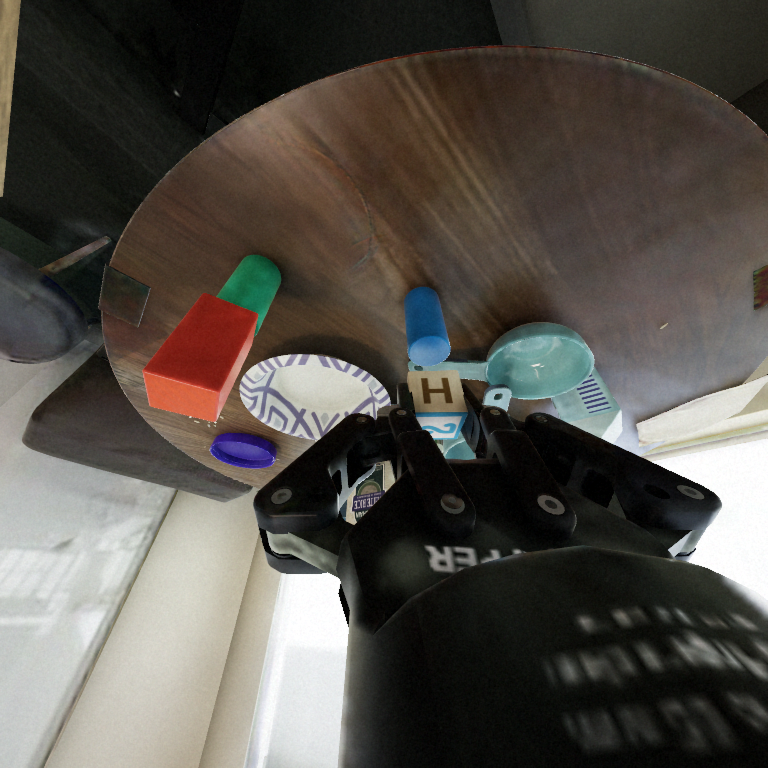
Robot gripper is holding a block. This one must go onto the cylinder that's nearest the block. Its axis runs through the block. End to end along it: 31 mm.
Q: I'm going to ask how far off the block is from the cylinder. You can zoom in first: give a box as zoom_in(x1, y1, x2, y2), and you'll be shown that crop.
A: zoom_in(380, 300, 510, 430)
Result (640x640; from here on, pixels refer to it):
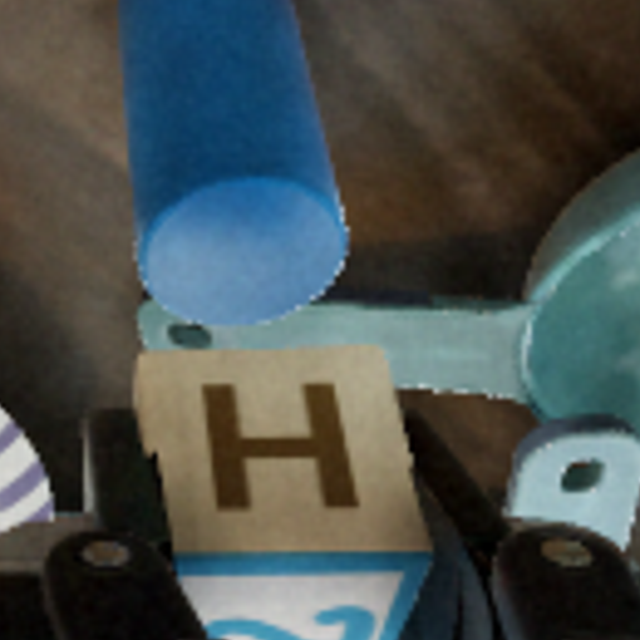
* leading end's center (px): (246, 419)
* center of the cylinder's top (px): (242, 259)
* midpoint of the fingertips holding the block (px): (247, 479)
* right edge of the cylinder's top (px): (348, 241)
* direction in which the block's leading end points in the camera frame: [-0.01, -0.78, 0.63]
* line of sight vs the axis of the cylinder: 45°
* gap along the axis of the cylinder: 25.6 mm
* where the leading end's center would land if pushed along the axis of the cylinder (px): (225, 278)
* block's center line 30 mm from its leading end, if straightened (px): (275, 621)

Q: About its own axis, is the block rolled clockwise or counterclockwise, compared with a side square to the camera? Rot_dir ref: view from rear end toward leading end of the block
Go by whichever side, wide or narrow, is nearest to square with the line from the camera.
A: clockwise

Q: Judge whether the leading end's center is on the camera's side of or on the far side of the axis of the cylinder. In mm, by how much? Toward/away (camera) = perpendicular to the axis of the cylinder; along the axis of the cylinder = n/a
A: far side, 3.3 mm

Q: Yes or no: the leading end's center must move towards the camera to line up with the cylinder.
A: yes

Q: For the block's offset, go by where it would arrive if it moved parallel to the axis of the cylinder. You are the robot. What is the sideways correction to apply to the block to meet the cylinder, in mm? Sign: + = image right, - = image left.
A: +2.7 mm

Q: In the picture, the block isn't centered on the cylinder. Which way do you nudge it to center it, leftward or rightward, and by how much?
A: Rightward, 2.7 mm

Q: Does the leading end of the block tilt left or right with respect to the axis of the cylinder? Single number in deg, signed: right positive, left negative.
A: 0
